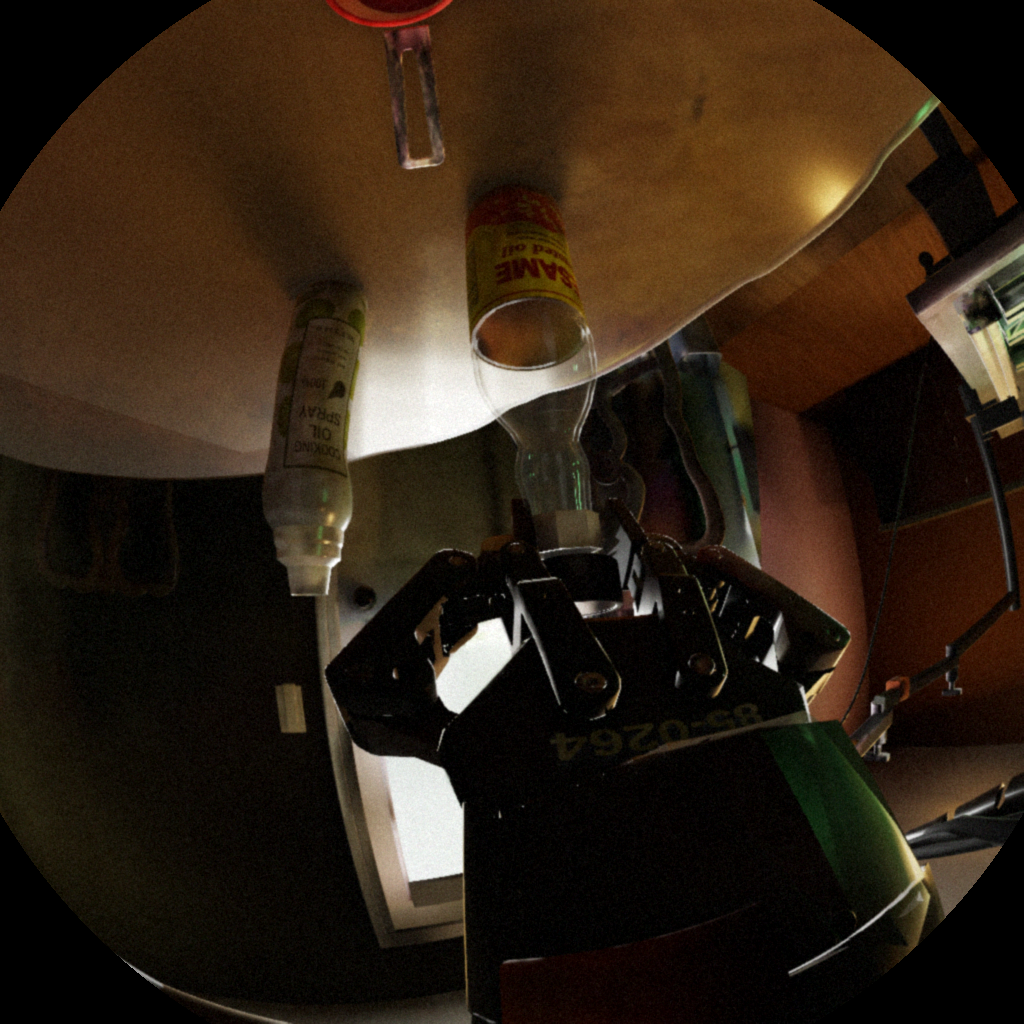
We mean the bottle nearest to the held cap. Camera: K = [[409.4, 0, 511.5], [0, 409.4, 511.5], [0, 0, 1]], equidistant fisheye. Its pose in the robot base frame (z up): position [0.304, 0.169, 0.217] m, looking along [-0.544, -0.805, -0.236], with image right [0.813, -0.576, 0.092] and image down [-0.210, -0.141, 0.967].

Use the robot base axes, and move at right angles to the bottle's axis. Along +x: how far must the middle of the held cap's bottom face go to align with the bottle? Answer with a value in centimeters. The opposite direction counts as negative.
-0.2

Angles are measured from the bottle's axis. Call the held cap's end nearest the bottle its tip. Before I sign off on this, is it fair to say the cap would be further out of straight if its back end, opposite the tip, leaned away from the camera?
No

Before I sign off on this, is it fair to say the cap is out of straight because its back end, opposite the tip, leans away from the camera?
No

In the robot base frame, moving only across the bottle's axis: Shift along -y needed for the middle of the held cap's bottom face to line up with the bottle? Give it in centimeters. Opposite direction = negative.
-0.1

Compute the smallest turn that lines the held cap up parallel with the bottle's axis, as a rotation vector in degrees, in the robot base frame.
[10, -4, 0]

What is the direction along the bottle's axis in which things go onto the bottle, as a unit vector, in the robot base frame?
[0.00, 0.00, -1.00]

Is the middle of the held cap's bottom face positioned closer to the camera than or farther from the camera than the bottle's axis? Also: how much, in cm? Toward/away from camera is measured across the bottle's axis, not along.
Unclear from this view: somewhere between 0.6 cm closer and 0.8 cm farther. I'd look again from closer, or from another side.
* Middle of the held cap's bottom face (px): [572, 566]
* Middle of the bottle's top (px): [563, 553]
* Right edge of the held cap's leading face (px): [618, 561]
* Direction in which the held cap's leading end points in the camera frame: [-0.04, -0.91, 0.41]
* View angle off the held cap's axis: 74°
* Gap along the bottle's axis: 0.5 cm
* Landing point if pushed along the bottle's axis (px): [570, 552]
